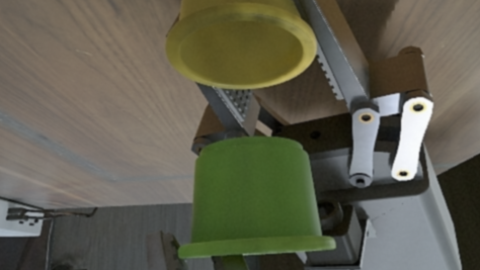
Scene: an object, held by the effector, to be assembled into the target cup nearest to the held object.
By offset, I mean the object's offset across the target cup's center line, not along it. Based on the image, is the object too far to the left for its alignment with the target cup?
No
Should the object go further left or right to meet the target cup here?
left
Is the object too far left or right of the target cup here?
right
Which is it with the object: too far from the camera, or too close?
Too far from the camera, 8.6 mm.
